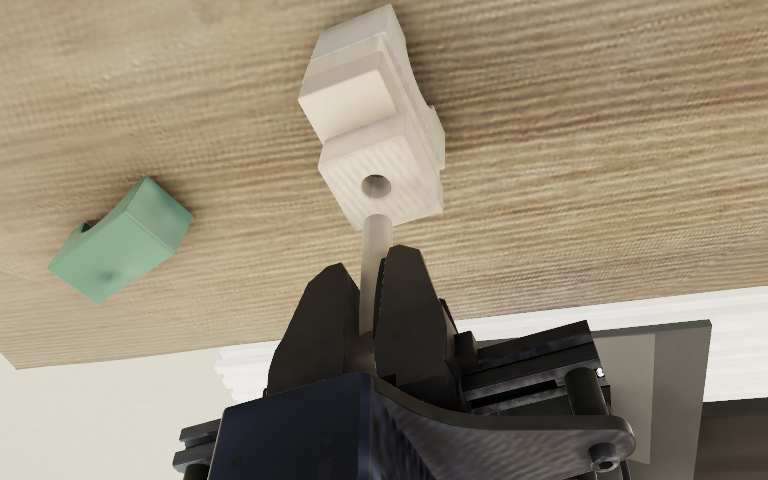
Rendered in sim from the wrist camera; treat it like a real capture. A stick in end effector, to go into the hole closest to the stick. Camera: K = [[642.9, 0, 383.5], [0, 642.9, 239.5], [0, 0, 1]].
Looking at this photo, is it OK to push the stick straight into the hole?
No. Swing the stick's tail end 4° to the left, pivoting on its leading end. Move the stick 2.0 mm to the left and 2.9 mm nearer to the camera. Then slide it straight in.
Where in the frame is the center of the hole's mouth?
(376, 187)
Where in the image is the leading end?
(377, 225)
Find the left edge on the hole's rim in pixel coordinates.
(361, 185)
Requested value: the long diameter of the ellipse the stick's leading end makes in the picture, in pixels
30 px
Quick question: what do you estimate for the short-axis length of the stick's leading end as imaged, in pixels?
23 px
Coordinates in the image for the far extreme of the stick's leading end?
(376, 236)
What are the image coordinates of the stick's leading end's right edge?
(392, 226)
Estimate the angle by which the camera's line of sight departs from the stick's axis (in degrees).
38°
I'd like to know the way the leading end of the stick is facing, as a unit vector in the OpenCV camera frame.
[0.00, -0.64, 0.77]
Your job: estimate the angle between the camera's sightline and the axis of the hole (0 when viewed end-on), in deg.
35°
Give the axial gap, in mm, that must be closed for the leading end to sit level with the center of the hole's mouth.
15.4 mm
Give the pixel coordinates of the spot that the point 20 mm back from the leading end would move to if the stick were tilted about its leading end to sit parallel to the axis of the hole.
(372, 268)
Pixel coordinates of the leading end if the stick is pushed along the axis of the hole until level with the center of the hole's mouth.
(381, 195)
